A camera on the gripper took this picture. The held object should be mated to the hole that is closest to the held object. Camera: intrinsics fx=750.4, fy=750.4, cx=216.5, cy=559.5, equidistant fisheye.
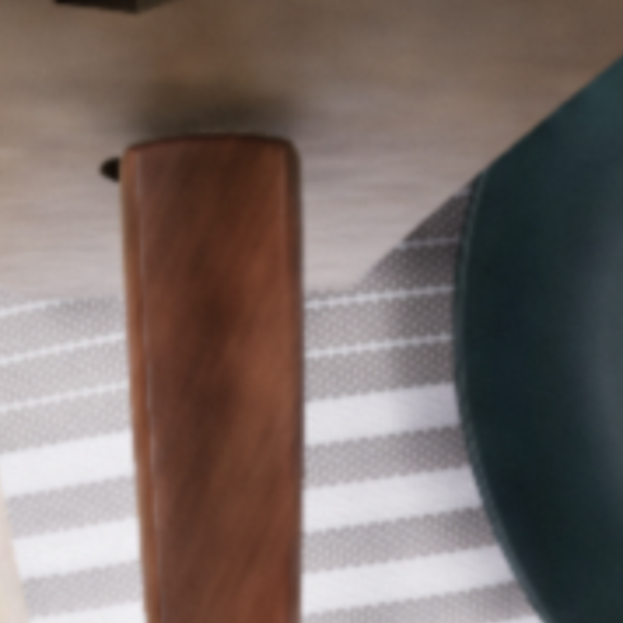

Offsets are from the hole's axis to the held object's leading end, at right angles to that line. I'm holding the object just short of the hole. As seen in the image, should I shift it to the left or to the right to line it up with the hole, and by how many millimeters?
To the left, 2.8 mm
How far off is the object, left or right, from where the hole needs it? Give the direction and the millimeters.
2.8 mm right
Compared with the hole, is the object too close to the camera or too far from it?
Too close
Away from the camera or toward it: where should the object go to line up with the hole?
Away from it
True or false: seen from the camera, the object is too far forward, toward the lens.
True
